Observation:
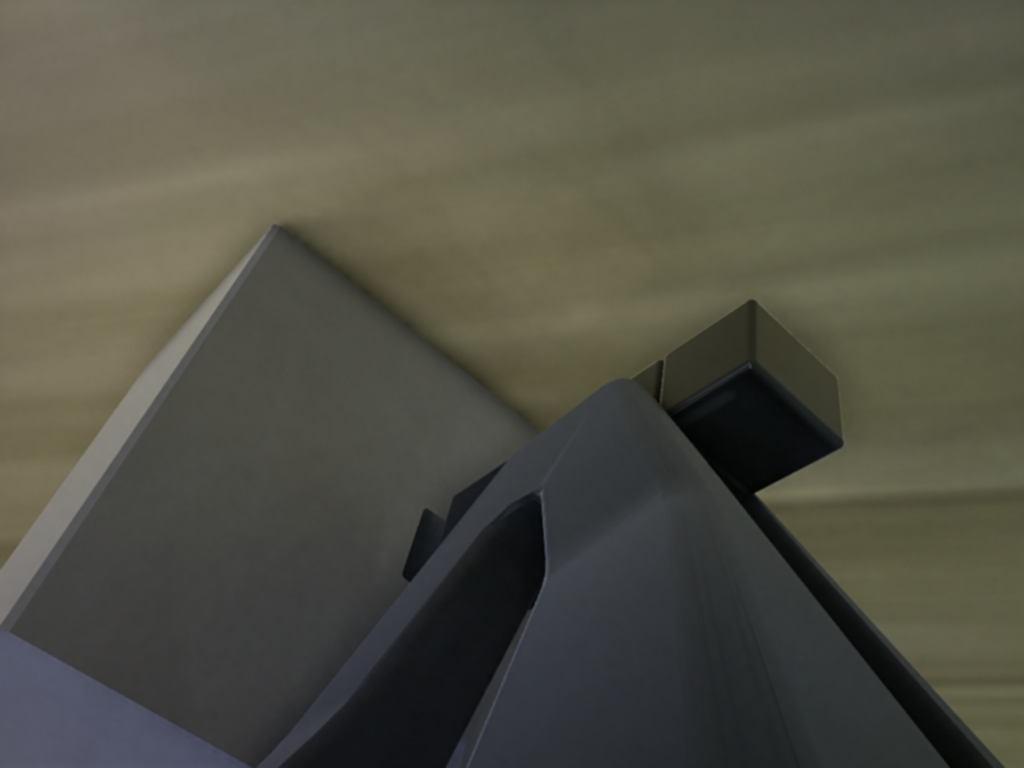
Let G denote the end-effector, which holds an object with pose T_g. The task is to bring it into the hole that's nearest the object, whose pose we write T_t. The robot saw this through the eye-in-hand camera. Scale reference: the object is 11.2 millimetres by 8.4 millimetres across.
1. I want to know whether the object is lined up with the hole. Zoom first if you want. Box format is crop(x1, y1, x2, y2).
crop(340, 188, 920, 768)
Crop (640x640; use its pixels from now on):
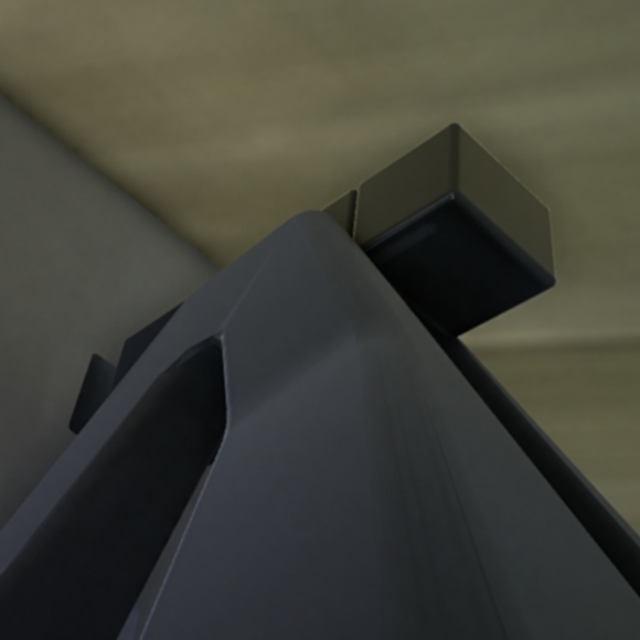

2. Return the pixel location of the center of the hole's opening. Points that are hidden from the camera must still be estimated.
(129, 422)

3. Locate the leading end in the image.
(159, 406)

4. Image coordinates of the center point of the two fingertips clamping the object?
(319, 316)

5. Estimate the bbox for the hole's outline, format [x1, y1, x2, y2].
[67, 351, 185, 496]

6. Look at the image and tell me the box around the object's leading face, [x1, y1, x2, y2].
[101, 339, 211, 475]

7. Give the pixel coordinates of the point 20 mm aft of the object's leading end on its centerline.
(316, 313)

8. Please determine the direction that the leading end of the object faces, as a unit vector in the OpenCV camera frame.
[-0.65, 0.48, 0.59]

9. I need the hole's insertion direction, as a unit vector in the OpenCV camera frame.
[-0.65, 0.48, 0.59]

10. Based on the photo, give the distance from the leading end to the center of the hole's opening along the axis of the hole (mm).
6.9

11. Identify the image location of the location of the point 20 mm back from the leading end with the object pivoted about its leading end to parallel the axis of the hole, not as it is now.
(317, 313)

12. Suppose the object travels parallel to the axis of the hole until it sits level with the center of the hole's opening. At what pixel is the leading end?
(113, 433)

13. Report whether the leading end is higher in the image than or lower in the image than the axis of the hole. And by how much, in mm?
0.1 mm lower

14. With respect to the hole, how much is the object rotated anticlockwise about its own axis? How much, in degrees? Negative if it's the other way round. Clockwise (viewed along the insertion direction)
0

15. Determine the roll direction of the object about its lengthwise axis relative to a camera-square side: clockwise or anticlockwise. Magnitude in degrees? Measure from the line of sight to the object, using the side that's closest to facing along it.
34° anticlockwise

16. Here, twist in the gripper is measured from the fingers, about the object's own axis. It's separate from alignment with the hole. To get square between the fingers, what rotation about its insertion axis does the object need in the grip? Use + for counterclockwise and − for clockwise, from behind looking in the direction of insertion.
-5°

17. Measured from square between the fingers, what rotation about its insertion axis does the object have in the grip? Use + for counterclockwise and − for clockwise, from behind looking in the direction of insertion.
5°

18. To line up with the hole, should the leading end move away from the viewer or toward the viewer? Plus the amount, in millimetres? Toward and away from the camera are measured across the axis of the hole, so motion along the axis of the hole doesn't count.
2.7 mm away

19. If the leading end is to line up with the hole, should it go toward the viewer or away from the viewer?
Away
